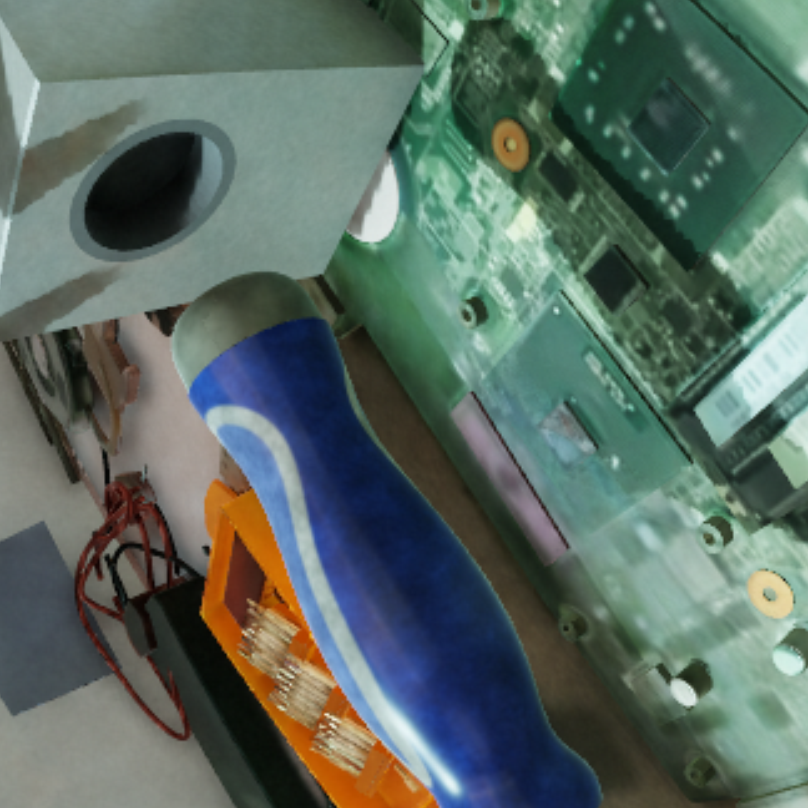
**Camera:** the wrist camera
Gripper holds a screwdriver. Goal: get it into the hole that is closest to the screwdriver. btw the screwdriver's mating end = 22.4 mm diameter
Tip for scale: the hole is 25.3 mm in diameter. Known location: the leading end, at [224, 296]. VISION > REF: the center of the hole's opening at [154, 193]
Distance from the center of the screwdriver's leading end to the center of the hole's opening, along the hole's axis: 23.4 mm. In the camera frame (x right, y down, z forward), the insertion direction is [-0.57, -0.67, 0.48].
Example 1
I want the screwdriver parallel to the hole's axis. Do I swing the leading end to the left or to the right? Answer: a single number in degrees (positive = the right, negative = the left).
-6
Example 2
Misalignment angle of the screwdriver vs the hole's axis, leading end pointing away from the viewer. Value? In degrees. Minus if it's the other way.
-7
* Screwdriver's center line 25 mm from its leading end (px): [301, 439]
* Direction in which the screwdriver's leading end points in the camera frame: [-0.50, -0.78, 0.39]
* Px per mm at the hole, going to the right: 6.1
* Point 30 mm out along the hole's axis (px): [246, 327]
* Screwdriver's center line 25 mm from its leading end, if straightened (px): [313, 423]
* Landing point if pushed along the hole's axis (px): [154, 194]
